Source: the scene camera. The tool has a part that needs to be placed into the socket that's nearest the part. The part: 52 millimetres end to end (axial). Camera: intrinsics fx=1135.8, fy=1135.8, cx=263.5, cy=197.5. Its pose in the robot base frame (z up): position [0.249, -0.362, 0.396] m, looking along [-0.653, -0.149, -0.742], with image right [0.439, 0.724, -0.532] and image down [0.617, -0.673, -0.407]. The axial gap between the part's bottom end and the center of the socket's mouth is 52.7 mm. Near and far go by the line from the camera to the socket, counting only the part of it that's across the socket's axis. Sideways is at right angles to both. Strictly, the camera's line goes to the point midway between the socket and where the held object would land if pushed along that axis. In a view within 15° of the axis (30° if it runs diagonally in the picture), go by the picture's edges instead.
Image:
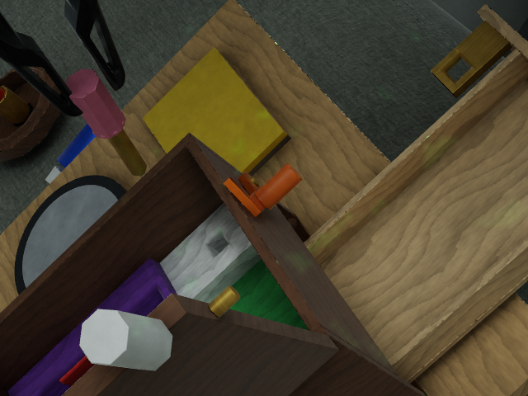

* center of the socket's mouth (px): [216, 243]
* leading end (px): [141, 172]
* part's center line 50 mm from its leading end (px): [83, 86]
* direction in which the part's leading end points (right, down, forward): [0.27, 0.51, 0.81]
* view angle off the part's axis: 40°
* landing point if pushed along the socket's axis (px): [226, 231]
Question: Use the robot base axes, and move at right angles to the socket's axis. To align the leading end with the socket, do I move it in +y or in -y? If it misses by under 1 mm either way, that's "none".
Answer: -y
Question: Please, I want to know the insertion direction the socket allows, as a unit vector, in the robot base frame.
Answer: [0.00, 0.00, -1.00]
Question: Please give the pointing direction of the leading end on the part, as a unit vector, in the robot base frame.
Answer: [-0.10, -0.27, -0.96]
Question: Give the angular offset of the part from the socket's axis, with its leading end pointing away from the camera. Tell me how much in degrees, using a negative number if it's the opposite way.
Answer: 10
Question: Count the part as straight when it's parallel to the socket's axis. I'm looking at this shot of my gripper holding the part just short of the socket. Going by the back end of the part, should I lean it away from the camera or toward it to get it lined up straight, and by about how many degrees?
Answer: Away from the camera, 10°
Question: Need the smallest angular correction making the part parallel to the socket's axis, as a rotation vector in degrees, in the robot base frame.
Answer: [16, -6, 0]
